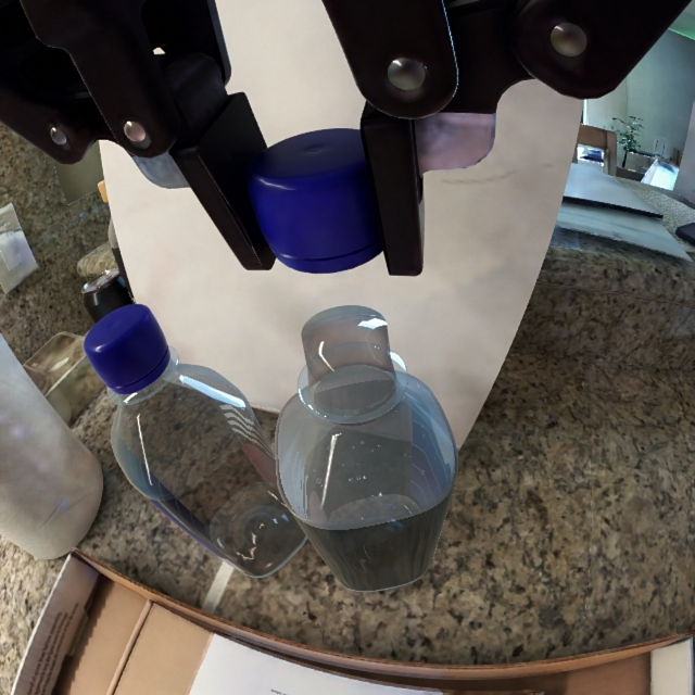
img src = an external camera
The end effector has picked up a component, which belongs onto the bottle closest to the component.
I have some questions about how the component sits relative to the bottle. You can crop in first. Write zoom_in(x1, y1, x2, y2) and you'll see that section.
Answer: zoom_in(140, 60, 490, 410)
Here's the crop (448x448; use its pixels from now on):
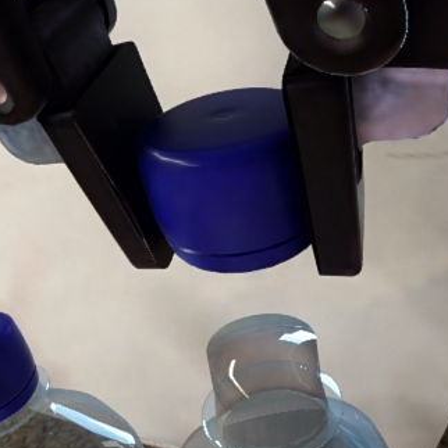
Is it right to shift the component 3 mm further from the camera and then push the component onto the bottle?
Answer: Not yet. That move goes the wrong way. Tilt the component's upper end 2° to the right and 15° further from the camera, pivoting on its lower end. Shift the component 3 mm nearer to the camera. Then slide it straight on.
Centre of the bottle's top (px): (260, 342)
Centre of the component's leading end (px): (247, 223)
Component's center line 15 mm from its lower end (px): (231, 151)
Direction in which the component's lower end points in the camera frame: [0.14, 0.57, 0.81]
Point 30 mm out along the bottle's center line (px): (238, 202)
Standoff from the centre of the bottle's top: 25 mm
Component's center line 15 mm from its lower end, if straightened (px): (234, 143)
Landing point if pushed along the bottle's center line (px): (264, 334)
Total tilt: 15°
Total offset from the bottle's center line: 3 mm
